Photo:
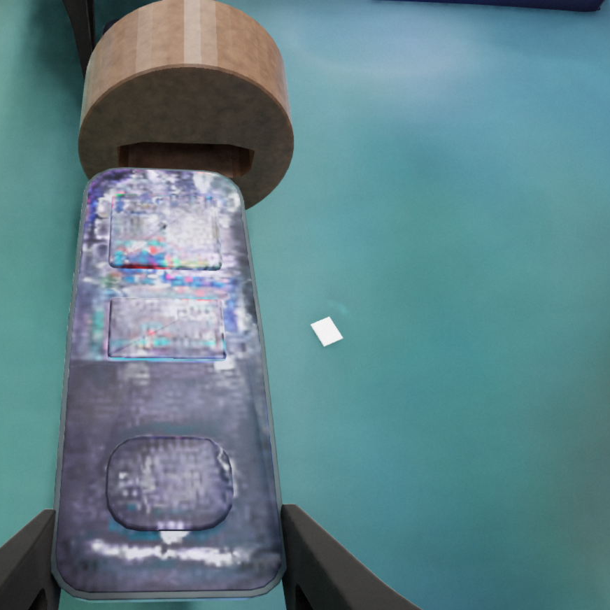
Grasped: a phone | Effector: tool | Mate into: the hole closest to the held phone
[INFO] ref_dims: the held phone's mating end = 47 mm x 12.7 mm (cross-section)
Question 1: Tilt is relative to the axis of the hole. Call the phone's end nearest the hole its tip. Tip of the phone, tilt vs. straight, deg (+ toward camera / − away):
-6°
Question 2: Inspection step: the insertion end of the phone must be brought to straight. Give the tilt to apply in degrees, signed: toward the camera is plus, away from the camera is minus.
6°
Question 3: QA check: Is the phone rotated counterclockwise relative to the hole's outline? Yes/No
No
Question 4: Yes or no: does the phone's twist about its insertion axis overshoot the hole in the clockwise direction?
Yes
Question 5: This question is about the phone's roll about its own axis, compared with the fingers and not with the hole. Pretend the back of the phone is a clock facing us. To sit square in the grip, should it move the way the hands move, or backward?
It should move backward, 5°.
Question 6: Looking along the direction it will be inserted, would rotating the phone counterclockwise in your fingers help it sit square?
Yes
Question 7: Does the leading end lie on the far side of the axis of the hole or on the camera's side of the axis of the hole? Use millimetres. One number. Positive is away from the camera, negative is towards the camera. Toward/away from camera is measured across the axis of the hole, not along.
-28.0
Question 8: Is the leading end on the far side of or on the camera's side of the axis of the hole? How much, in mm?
Camera's side, 28.0 mm
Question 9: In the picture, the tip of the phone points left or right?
left
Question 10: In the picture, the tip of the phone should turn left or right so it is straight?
right
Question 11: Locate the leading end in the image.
(163, 178)
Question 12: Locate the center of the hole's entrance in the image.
(185, 160)
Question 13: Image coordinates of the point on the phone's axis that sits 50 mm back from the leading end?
(165, 314)
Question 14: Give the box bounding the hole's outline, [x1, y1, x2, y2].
[117, 141, 254, 177]
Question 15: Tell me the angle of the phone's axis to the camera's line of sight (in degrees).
42°
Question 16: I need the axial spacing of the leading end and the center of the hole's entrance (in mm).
34.2 mm
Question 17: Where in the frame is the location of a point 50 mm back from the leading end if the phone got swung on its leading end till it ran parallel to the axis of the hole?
(160, 324)
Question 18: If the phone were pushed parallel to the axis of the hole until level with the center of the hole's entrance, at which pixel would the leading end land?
(164, 99)
